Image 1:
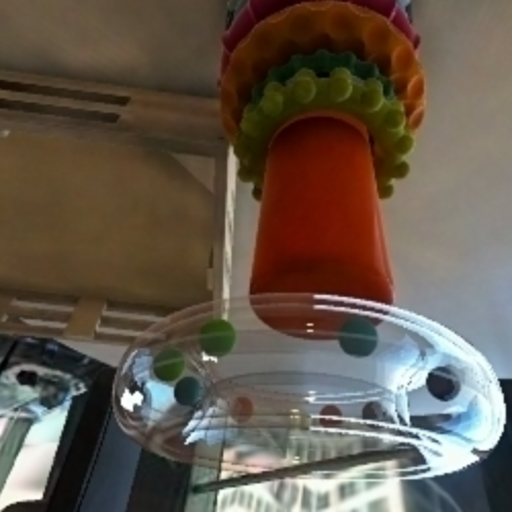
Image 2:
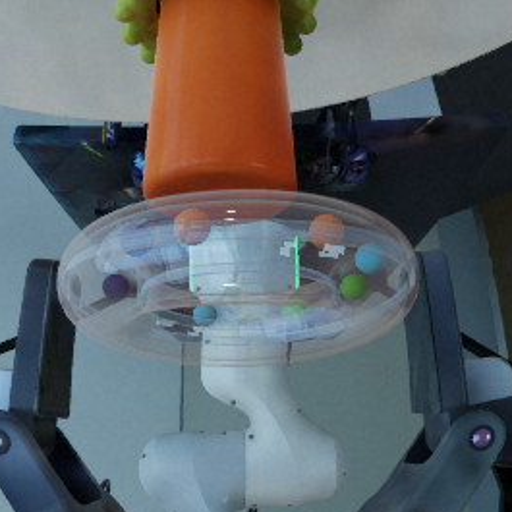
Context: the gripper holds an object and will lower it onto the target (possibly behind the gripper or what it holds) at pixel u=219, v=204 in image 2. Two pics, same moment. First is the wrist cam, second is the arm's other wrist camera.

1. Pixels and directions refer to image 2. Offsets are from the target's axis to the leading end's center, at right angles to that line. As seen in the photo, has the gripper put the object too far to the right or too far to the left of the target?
It has put it too far to the right.
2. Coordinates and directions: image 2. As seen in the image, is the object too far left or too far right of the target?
Too far right
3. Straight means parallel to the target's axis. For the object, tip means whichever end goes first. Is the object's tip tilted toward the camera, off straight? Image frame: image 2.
No.
